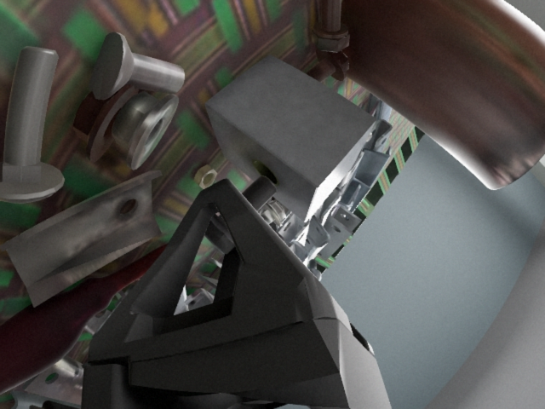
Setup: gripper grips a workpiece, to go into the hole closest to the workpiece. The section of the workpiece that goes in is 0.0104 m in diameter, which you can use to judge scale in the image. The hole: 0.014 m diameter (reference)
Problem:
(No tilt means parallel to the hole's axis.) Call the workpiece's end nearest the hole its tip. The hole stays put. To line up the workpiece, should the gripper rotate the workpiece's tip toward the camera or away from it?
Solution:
Rotate the tip 4° away from the camera.
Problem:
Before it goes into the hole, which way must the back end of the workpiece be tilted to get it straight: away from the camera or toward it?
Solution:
The back end must be tilted 4° toward the camera.
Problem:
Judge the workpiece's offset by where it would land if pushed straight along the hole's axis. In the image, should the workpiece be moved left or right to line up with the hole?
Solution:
Left
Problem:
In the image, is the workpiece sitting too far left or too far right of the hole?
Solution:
Right
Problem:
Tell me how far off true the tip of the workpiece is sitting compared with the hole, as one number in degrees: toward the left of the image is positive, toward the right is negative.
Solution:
-2°
